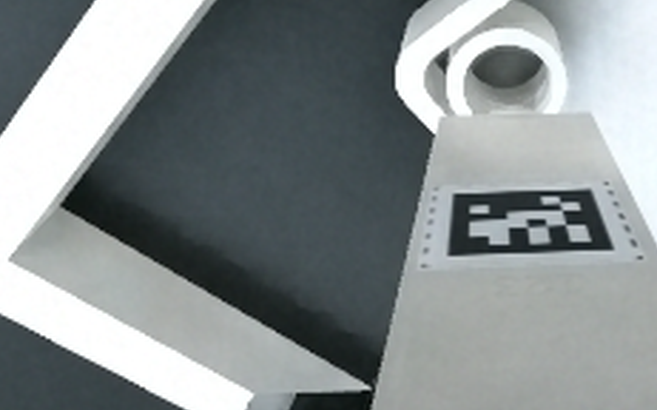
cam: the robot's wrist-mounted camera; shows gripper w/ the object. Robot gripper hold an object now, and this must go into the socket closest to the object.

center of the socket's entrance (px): (507, 87)
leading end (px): (513, 145)
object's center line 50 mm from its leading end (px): (522, 236)
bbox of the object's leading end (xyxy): [470, 104, 555, 185]
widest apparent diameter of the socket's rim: 89 px
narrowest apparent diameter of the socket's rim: 82 px
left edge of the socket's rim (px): (462, 90)
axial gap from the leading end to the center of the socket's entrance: 30.4 mm
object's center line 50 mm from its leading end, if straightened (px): (523, 279)

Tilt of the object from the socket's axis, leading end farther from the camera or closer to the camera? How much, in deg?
farther, 10 degrees

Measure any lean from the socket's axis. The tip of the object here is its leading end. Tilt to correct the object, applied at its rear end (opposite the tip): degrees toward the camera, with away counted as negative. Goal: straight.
-10°

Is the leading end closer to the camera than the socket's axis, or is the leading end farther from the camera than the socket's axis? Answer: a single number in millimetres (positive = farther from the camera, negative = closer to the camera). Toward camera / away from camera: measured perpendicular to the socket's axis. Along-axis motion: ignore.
1.8
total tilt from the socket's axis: 10 degrees
